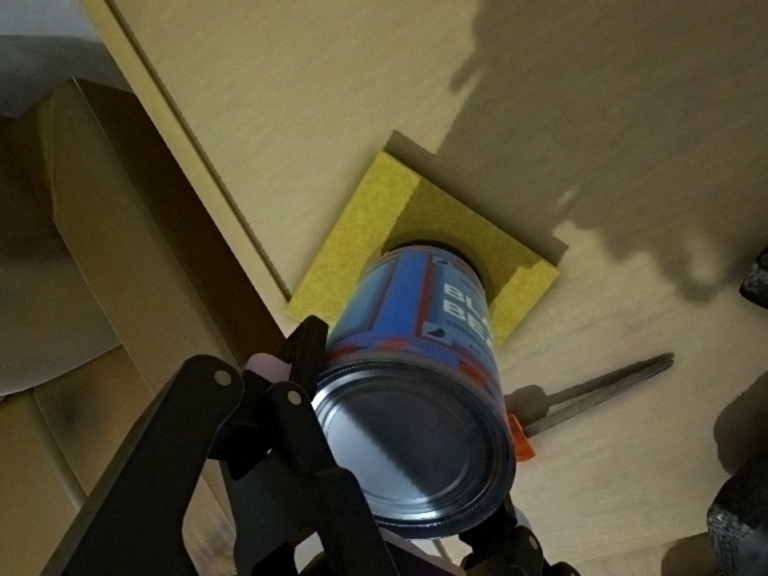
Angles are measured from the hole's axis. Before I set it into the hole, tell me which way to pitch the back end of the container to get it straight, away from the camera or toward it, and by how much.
Toward the camera by 9°

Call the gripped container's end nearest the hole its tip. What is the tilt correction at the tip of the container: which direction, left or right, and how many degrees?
Right, 5°

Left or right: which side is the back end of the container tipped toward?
Right
